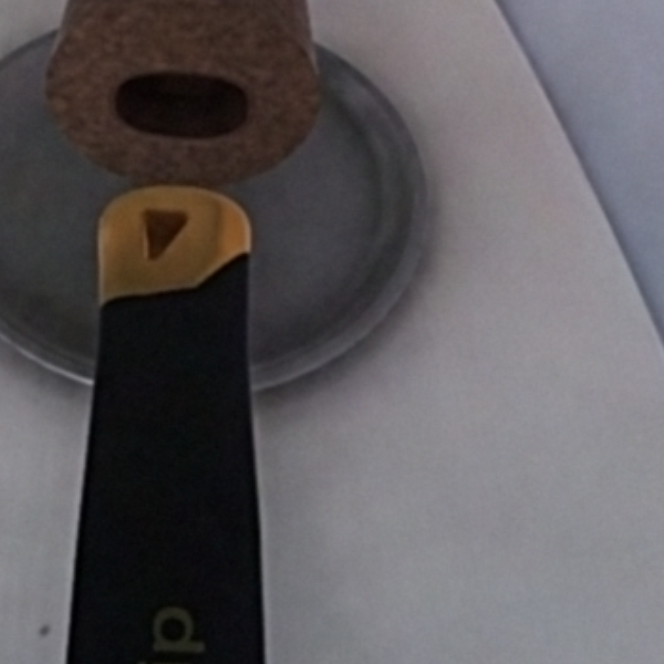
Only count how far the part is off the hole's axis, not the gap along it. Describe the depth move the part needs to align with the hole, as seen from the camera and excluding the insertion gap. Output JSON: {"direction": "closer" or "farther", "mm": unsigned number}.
{"direction": "farther", "mm": 7.7}
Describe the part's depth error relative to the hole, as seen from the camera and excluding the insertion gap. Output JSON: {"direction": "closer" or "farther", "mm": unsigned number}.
{"direction": "closer", "mm": 7.7}
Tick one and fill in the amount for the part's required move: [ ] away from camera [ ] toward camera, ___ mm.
Away from camera, 7.7 mm
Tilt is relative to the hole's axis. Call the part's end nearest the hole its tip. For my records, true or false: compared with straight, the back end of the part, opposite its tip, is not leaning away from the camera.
True
